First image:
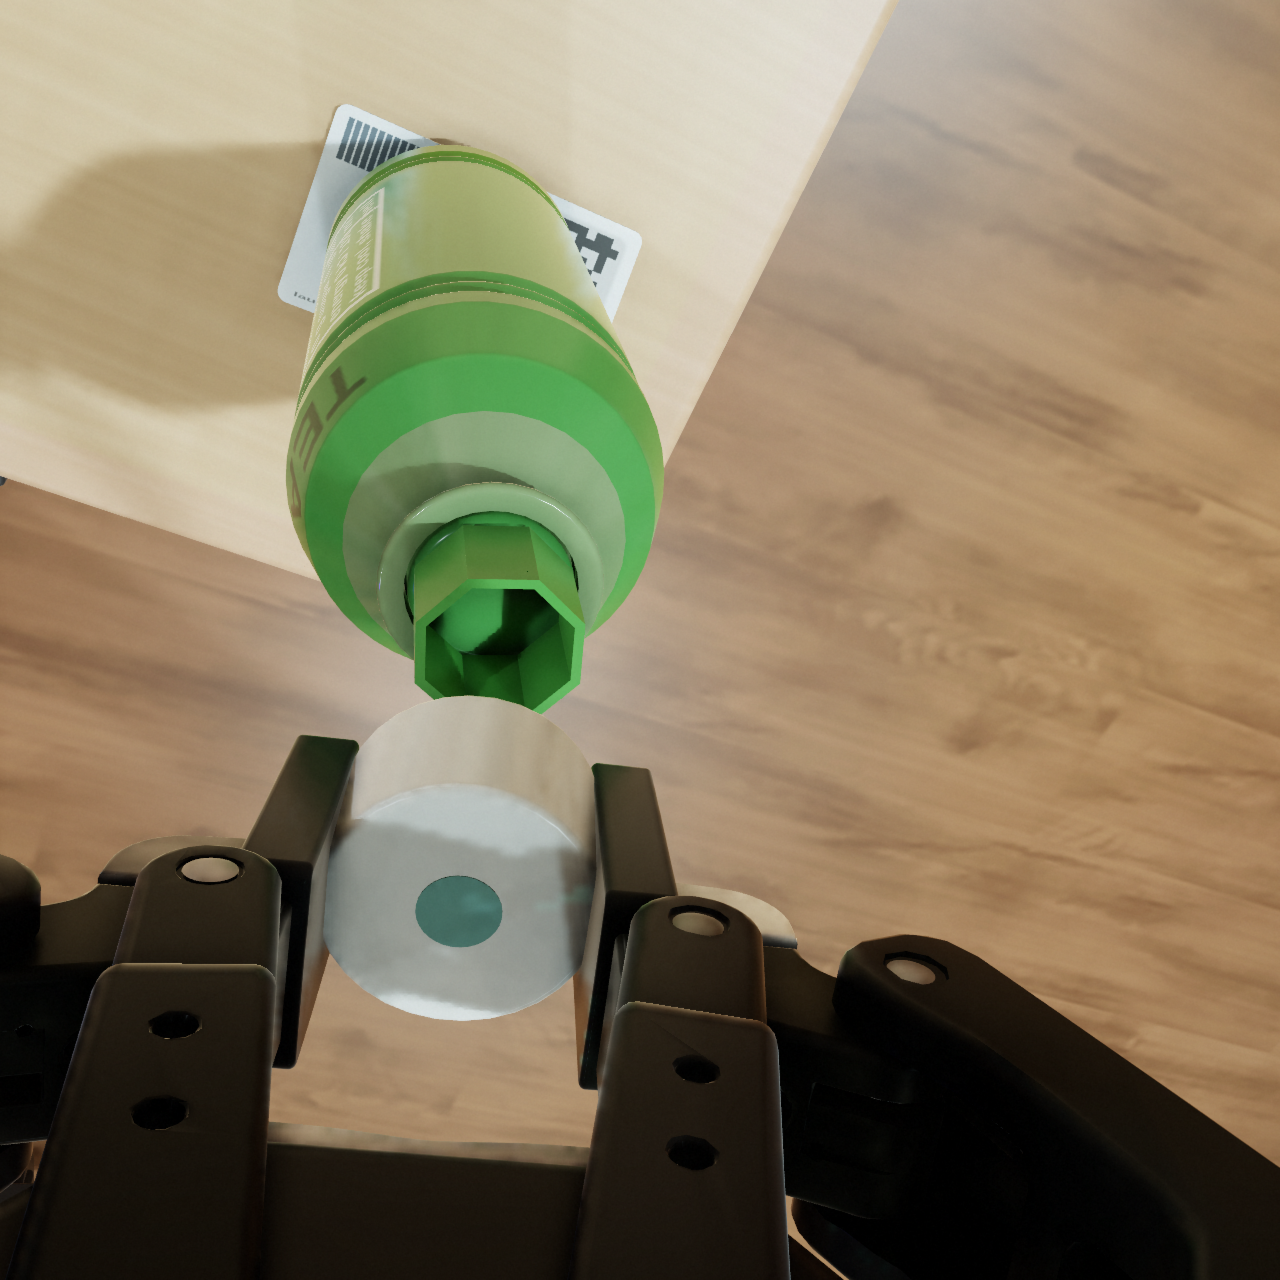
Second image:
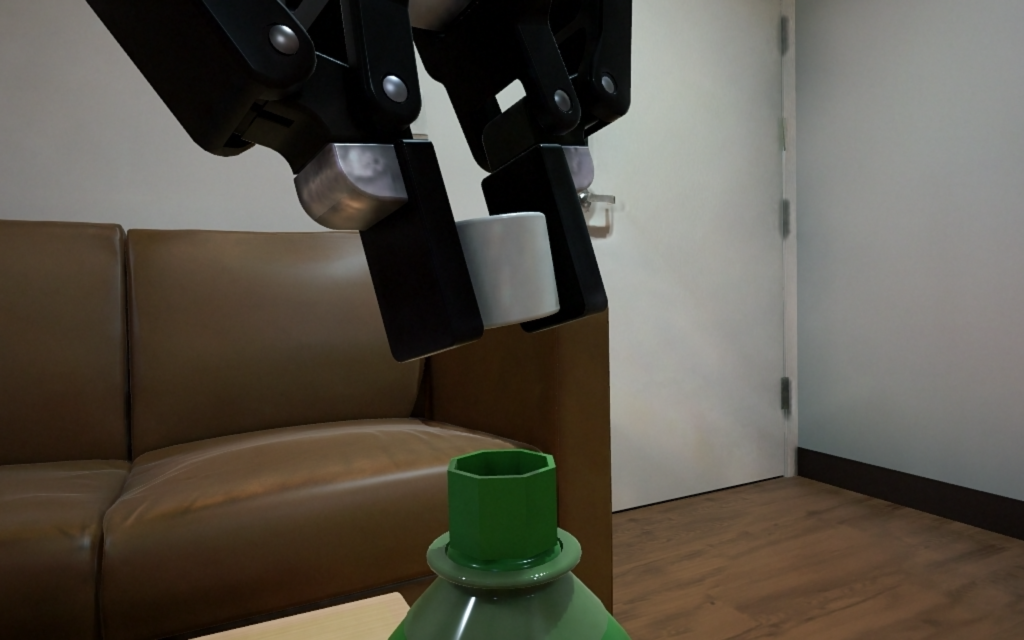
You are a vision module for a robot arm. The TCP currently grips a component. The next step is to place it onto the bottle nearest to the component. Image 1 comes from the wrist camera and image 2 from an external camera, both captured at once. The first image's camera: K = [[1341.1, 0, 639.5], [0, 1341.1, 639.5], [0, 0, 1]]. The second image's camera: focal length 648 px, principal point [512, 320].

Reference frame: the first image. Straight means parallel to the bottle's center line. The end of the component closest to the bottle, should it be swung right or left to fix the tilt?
It should be swung left.

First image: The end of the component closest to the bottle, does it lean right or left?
It leans right.

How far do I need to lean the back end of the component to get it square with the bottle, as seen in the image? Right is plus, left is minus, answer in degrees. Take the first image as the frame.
6.0°

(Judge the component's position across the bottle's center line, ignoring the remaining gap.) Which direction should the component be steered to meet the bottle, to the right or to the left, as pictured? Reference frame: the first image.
It should be steered to the right.

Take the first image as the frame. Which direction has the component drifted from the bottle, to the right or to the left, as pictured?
It has drifted to the left.

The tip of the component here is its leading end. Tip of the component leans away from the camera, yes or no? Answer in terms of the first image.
Yes

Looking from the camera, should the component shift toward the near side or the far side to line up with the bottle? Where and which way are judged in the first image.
Near side

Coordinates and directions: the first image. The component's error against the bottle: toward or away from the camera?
Away

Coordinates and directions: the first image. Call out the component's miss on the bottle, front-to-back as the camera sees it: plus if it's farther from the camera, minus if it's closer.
+2.0 mm
